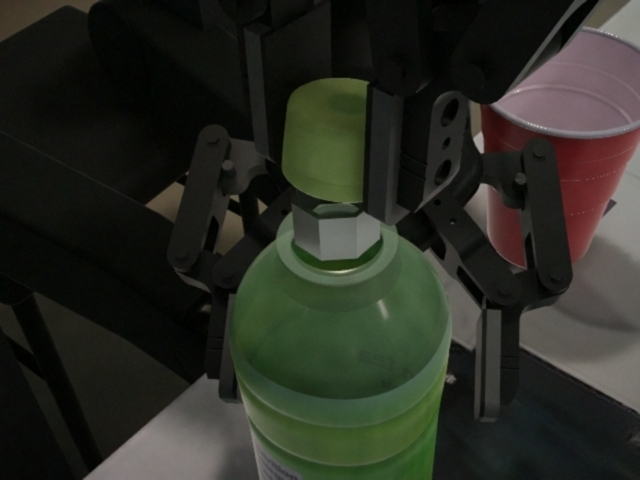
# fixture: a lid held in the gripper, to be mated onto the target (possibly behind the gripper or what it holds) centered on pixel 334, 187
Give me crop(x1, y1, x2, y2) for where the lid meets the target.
crop(250, 80, 460, 290)
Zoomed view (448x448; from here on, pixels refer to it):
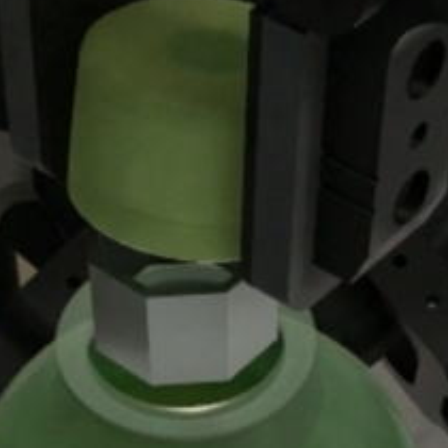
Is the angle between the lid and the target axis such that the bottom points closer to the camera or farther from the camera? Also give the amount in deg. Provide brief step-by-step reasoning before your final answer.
Bottom at (193, 189)
10 mm back along its center line: (202, 114)
If it were straight, that would be at (191, 121)
The difference has a component of 8.7 px farther from the camera
At about 5.68 px/mm, that's 8.7 / 5.68 = 1.5 mm
Its tail end leans asin(1.5 / 10) = 9° that way, so its bottom points closer to the camera
=> Closer, 9 deg
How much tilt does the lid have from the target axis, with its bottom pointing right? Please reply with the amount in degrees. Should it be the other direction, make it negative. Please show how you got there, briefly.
Bottom at (193, 189)
10 mm back along its center line: (202, 114)
If it were straight, that would be at (191, 121)
The difference has a component of 11.5 px right
At about 8.98 px/mm, that's 11.5 / 8.98 = 1.3 mm
Its tail end leans asin(1.3 / 10) = 7° that way, so its bottom points left
=> -7
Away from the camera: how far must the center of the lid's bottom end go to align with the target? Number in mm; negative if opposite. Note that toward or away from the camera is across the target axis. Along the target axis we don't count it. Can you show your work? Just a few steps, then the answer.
Bottom at (193, 189), target at (180, 229)
Gap along the axis ≈ 7.4 mm
Pushed straight on, it lands at (195, 237)
Its miss has a component of 8.2 px closer to the camera
Scale that way ≈ 5.73 px/mm
Offset = 8.2 / 5.73 = 1.4 mm
=> 1.4
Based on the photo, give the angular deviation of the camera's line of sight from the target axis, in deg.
48 deg
